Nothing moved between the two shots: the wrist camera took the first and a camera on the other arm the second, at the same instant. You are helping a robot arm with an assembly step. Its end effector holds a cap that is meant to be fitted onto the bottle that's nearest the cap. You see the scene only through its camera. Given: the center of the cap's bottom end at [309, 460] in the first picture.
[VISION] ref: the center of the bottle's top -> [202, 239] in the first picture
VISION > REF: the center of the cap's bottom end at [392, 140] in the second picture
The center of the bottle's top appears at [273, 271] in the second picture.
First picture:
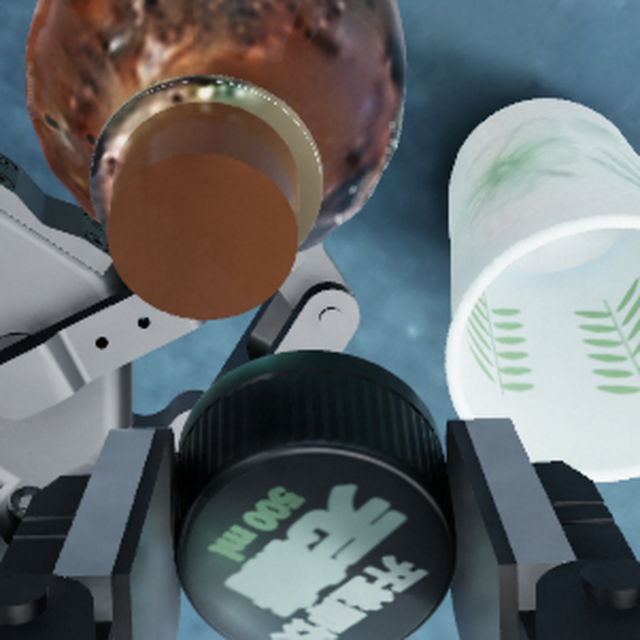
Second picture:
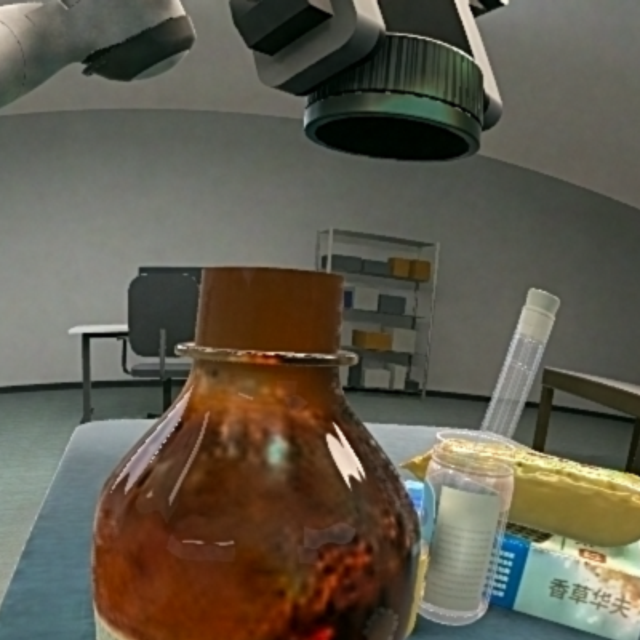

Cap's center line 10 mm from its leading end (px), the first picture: [311, 520]
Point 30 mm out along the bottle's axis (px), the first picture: [183, 380]
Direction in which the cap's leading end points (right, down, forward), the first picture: [0.01, -0.36, 0.93]
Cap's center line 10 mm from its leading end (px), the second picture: [394, 91]
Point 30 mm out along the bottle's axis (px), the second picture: [281, 115]
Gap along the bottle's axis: 26.8 mm
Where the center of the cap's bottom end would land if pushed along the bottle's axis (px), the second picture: [383, 280]
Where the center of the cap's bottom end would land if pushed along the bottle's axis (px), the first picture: [309, 326]
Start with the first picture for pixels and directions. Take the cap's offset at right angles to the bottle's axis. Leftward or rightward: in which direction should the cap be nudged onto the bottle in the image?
Leftward
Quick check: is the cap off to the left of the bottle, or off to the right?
It's off to the right.
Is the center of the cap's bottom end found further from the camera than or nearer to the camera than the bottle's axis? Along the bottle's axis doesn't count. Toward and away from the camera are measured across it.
Further
